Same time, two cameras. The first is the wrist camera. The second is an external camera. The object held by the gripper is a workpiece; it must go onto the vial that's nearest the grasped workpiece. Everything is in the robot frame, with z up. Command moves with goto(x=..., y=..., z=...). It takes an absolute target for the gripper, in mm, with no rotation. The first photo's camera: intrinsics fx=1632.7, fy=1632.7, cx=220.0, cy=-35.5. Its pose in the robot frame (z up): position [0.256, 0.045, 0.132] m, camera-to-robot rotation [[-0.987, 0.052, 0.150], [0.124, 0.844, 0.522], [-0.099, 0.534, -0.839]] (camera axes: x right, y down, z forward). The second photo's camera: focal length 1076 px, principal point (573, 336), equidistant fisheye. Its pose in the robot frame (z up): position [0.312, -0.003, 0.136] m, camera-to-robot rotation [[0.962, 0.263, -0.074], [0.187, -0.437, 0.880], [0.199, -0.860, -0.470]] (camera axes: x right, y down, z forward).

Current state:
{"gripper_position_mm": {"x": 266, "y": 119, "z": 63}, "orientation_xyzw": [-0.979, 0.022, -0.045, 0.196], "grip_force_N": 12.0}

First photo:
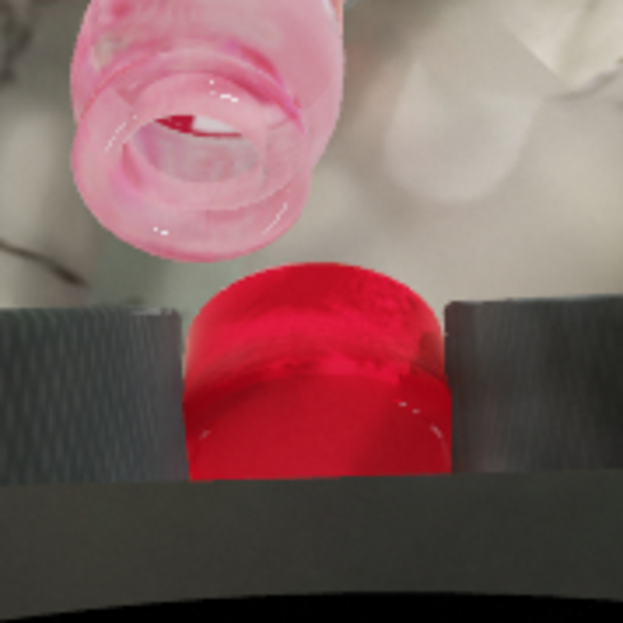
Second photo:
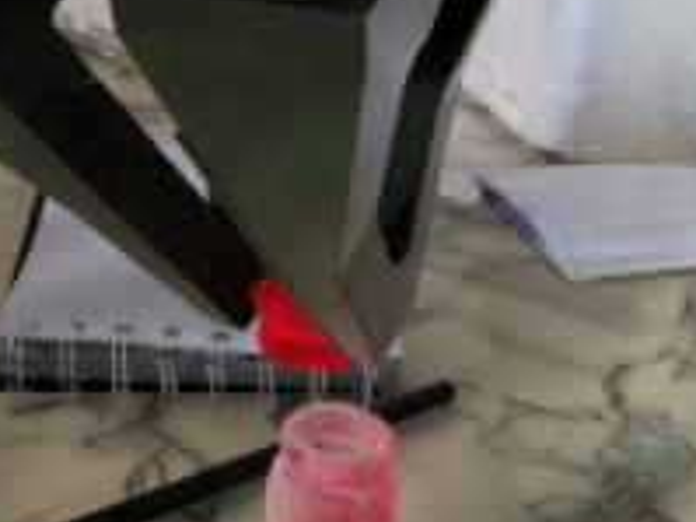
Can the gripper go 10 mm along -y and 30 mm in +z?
goto(x=266, y=109, z=93)

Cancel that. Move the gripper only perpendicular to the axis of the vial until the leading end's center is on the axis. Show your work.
Now at {"x": 266, "y": 119, "z": 63}
Move by {"x": 8, "y": -8, "z": 0}
x: 266 + 8 = 274
y: 119 - 8 = 111
z: 63 + 0 = 63
Answer: goto(x=274, y=111, z=63)

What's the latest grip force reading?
12.0 N
